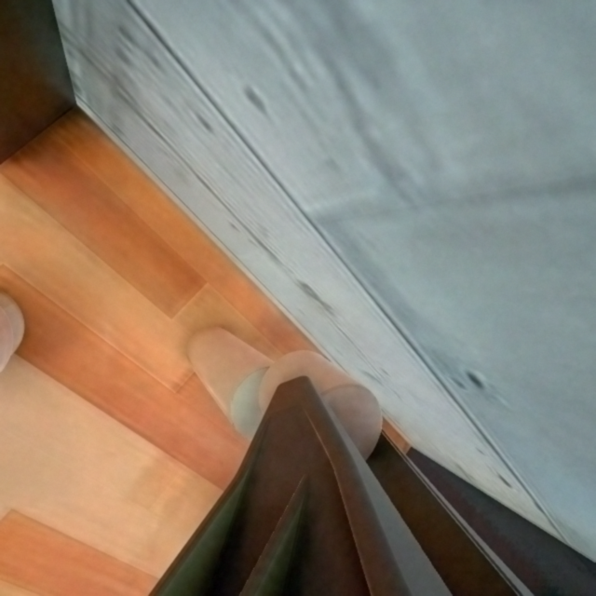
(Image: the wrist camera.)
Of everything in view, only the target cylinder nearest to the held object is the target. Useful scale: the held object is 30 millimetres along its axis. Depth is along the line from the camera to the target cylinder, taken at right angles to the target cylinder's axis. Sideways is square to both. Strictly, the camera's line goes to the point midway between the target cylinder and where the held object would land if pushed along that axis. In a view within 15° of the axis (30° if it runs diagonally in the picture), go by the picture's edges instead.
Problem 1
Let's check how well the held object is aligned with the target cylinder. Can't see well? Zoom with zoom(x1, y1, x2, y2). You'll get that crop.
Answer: zoom(130, 240, 370, 480)
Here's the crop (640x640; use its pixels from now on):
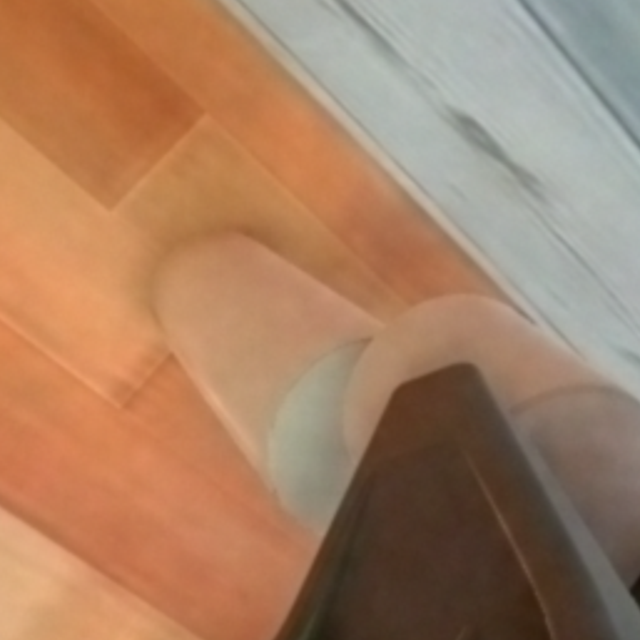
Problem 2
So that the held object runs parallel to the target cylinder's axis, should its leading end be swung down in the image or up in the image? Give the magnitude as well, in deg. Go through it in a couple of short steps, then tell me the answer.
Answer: Leading end at (448, 400)
10 mm back along its center line: (481, 434)
If it were straight, that would be at (486, 427)
The difference has a component of 8.6 px down in the image
At about 8.44 px/mm, that's 8.6 / 8.44 = 1.0 mm
Its rear end leans asin(1.0 / 10) = 6° that way, so its leading end points up in the image
Final answer: down, 6°
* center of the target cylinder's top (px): (368, 438)
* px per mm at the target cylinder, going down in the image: 7.3
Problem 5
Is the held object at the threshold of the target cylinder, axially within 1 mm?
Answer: no
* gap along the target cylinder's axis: 15.1 mm
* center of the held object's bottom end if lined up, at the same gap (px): (412, 481)
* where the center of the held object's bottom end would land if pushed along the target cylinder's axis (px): (401, 366)
